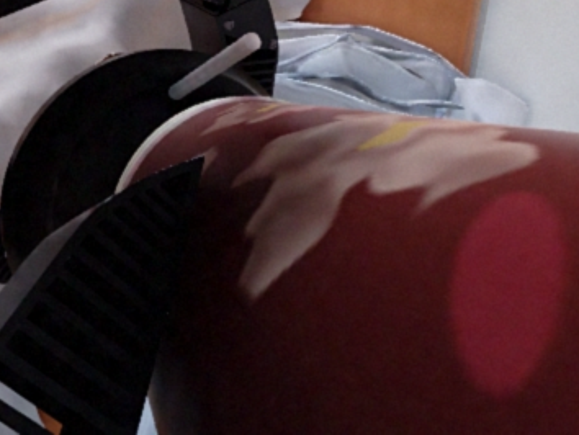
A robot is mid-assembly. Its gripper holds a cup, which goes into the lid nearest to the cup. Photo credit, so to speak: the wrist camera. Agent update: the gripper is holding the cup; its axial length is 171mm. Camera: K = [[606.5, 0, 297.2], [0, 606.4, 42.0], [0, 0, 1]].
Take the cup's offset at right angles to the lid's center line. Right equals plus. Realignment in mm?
-6.3 mm

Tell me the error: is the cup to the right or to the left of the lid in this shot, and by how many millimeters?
To the right, 6.3 millimeters

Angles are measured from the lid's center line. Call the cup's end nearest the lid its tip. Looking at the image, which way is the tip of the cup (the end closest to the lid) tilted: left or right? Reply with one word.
right

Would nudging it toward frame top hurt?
Yes

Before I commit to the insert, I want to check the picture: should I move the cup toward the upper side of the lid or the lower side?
Move it toward the lower side in the picture.

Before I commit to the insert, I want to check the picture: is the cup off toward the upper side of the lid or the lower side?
It's off toward the upper side in the picture.
